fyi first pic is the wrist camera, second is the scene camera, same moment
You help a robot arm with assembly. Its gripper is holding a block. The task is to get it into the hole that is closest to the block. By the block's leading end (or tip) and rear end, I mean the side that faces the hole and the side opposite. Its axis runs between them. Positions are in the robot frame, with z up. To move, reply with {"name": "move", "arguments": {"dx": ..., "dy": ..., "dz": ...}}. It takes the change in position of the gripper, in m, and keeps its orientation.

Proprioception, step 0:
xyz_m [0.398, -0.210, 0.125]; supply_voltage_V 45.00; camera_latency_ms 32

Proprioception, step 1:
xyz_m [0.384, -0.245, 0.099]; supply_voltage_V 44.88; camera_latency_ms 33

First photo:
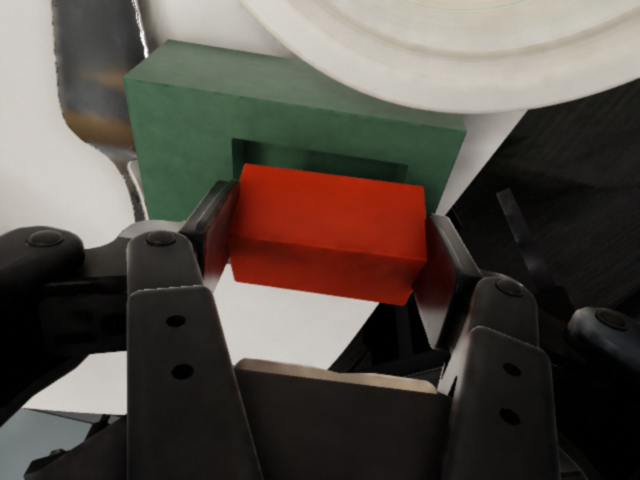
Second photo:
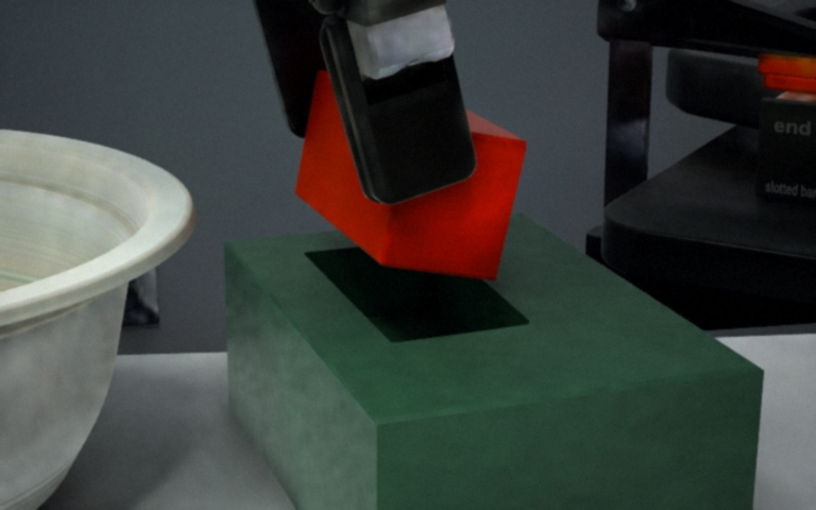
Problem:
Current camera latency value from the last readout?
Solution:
33 ms
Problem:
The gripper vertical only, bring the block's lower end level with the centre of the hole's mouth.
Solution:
{"name": "move", "arguments": {"dx": 0.000, "dy": 0.000, "dz": -0.009}}
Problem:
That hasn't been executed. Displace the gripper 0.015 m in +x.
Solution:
{"name": "move", "arguments": {"dx": 0.015, "dy": 0.000, "dz": 0.000}}
